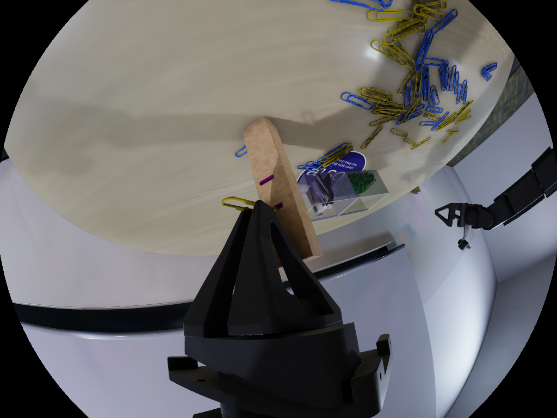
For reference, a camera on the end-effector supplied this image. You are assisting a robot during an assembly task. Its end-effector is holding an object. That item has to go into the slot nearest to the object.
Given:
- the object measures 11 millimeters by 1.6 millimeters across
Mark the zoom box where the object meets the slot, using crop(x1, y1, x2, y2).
crop(230, 160, 330, 260)
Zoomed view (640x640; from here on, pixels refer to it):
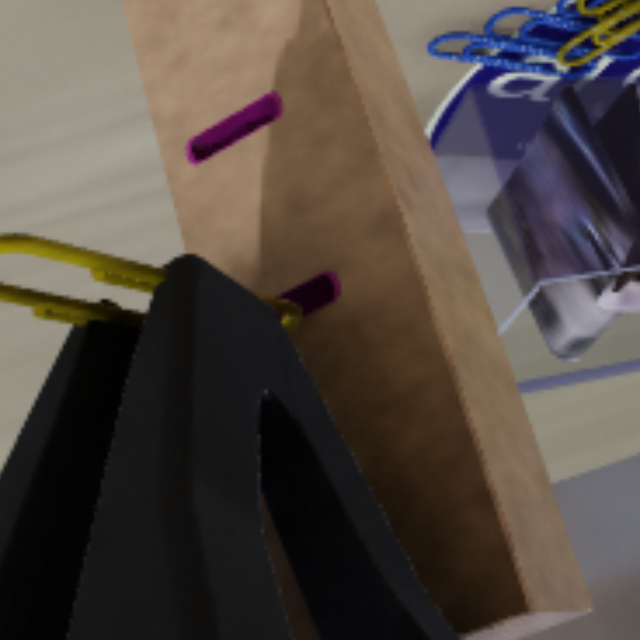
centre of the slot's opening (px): (286, 308)
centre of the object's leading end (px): (279, 331)
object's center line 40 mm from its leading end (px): (37, 280)
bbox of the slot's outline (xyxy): [239, 275, 334, 340]
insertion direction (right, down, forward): [0.50, 0.21, 0.84]
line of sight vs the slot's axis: 34 deg
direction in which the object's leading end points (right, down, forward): [0.50, 0.12, 0.86]

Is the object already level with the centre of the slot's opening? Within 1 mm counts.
yes
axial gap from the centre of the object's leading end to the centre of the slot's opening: 0.1 mm
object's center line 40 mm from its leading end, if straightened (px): (39, 239)
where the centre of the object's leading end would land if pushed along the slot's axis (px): (280, 331)

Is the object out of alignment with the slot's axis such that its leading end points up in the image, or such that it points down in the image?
up

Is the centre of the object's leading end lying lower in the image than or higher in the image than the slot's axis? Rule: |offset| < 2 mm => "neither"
lower

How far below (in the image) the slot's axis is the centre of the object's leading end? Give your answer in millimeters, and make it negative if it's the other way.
2.6

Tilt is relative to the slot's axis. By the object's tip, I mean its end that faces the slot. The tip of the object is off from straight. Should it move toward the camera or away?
toward

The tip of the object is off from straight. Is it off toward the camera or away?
away
